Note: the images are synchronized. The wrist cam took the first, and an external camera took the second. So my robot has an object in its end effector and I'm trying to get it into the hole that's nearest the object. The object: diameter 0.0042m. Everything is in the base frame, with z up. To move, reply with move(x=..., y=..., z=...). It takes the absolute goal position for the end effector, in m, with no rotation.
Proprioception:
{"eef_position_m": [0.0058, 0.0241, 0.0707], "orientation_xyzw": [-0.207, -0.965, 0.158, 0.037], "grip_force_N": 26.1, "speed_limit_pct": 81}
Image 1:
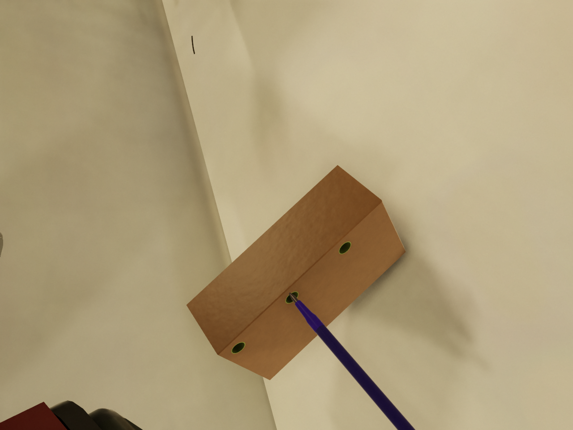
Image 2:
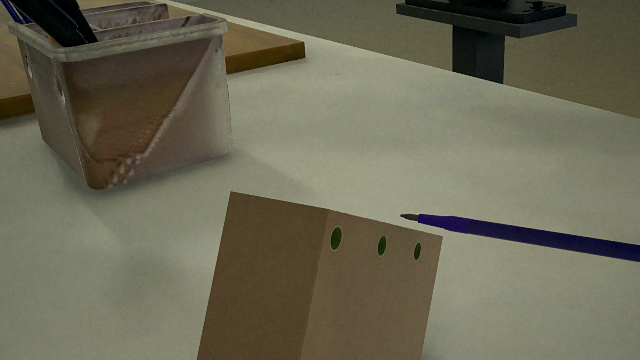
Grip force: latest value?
26.1 N
